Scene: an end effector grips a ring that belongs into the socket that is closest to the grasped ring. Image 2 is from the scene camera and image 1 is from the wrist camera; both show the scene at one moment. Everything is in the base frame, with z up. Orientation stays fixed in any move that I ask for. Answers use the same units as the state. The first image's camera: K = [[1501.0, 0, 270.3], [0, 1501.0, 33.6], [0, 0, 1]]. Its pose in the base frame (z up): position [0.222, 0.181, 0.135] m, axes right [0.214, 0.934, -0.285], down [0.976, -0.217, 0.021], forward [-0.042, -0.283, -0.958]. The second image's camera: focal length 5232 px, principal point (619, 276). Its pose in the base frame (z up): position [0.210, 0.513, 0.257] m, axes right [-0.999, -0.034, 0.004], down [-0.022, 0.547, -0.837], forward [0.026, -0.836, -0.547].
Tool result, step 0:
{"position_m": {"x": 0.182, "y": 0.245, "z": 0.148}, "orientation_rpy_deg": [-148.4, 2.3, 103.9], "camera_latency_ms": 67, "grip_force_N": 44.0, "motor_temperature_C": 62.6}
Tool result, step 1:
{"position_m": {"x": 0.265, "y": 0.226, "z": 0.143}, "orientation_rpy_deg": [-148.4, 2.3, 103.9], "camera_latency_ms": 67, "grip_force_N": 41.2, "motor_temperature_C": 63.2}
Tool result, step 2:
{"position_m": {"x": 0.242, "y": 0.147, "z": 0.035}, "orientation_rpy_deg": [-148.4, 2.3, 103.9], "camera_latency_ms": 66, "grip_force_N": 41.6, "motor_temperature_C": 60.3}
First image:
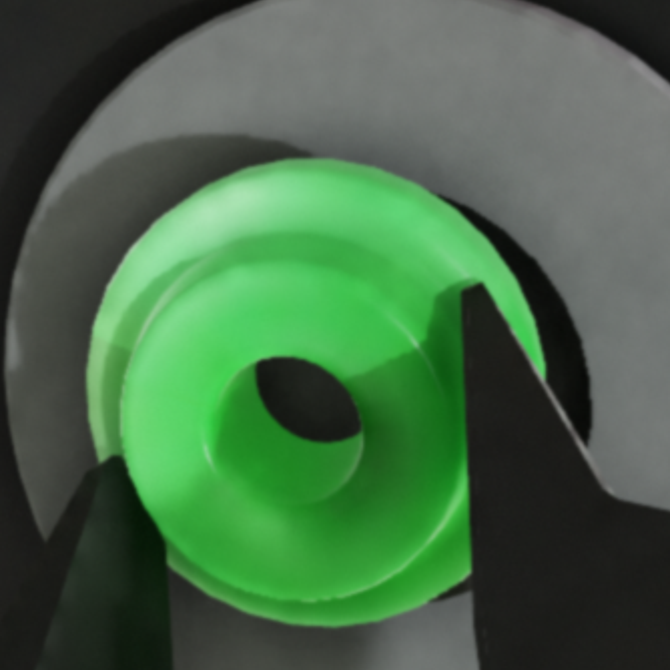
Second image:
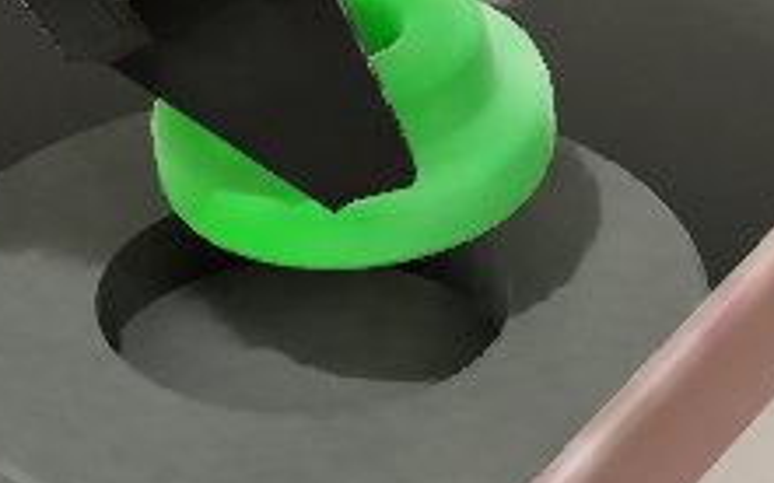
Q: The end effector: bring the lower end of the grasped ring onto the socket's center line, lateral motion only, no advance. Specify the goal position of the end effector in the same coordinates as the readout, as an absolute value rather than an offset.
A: {"x": 0.247, "y": 0.147, "z": 0.035}

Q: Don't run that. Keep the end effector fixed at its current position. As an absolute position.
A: {"x": 0.242, "y": 0.147, "z": 0.035}

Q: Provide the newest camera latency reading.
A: 66 ms
